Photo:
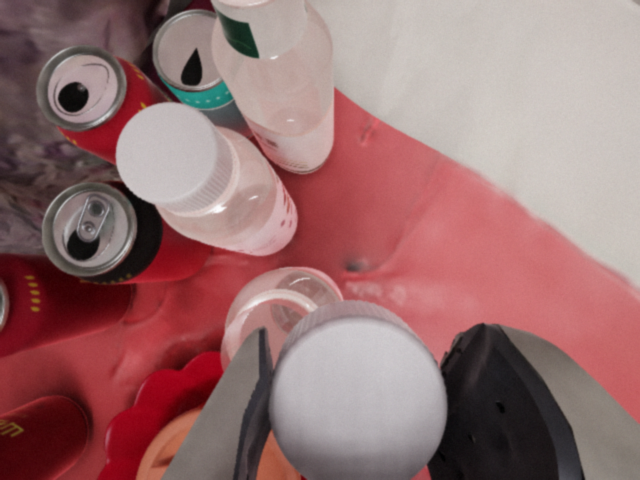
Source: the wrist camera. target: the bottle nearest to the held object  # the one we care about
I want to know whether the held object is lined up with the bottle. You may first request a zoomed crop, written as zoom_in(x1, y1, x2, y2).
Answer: zoom_in(210, 140, 550, 480)
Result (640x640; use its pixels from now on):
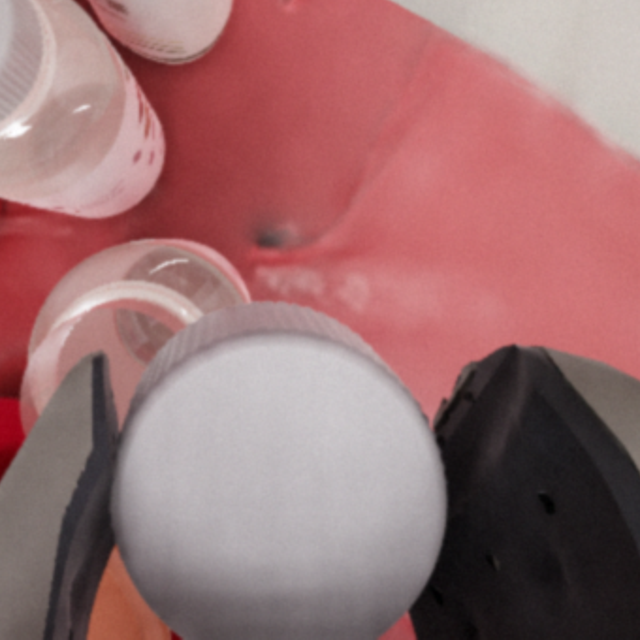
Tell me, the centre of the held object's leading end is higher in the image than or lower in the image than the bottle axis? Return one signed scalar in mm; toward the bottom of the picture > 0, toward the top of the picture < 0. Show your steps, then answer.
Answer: Leading end at [266, 442], bottle at [126, 382]
Gap along the axis ≈ 41.6 mm
Pushed straight on, it lands at [254, 379]
Its miss has a component of 4.5 px toward the top of the picture
Scale that way ≈ 4.64 px/mm
Offset = 4.5 / 4.64 = 1.0 mm
So: -1.0
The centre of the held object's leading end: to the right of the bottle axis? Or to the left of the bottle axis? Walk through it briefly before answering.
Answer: Leading end at [266, 442], bottle at [126, 382]
Gap along the axis ≈ 41.6 mm
Pushed straight on, it lands at [254, 379]
Its miss has a component of 128.5 px to the right
Scale that way ≈ 4.51 px/mm
Offset = 128.5 / 4.51 = 28.5 mm
So: right
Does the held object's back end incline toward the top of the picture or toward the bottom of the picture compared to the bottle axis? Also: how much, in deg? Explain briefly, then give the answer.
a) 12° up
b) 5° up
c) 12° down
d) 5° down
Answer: Leading end at [266, 442]
10 mm back along its center line: [272, 473]
If it were straight, that would be at [270, 467]
The difference has a component of 6.9 px toward the bottom of the picture
At about 7.84 px/mm, that's 6.9 / 7.84 = 0.9 mm
Its back end leans asin(0.9 / 10) = 5° that way, so its leading end points toward the top of the picture
So: d
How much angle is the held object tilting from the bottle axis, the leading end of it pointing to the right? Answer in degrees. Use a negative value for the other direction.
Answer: -2
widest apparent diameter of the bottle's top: 194 px
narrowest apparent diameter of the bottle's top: 186 px
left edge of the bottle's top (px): [32, 381]
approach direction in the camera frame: [0.04, 0.10, 0.99]
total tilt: 5°
